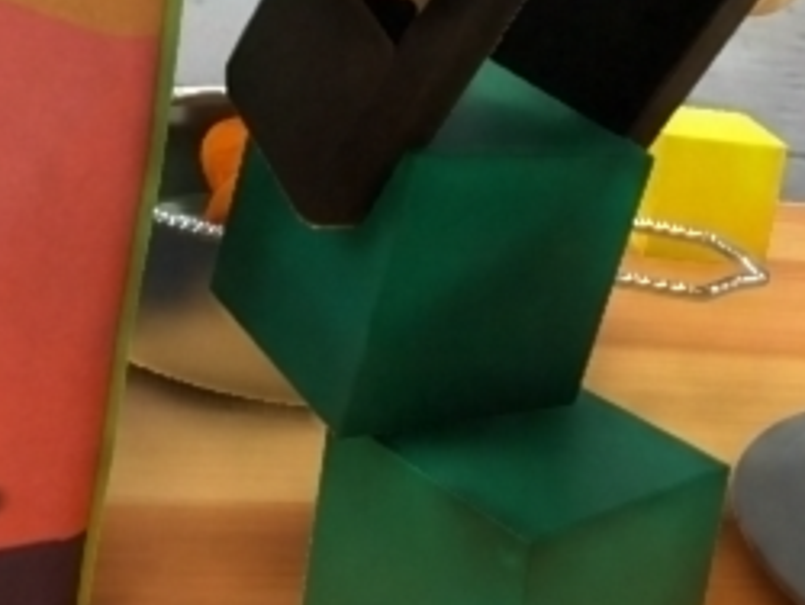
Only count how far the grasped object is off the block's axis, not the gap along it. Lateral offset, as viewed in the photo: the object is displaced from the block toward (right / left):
Left
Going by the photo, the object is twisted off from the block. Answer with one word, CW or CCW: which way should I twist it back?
CCW
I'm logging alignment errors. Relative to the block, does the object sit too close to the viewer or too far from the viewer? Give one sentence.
It sits too far from the viewer.
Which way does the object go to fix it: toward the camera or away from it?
Toward the camera, 10.3 mm.
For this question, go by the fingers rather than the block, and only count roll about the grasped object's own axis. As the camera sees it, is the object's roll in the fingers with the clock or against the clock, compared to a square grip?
with the clock
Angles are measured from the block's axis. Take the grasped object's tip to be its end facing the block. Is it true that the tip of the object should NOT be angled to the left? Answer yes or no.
yes
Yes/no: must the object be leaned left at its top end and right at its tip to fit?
yes
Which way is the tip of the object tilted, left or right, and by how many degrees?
Left, 7 degrees
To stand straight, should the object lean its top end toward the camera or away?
away
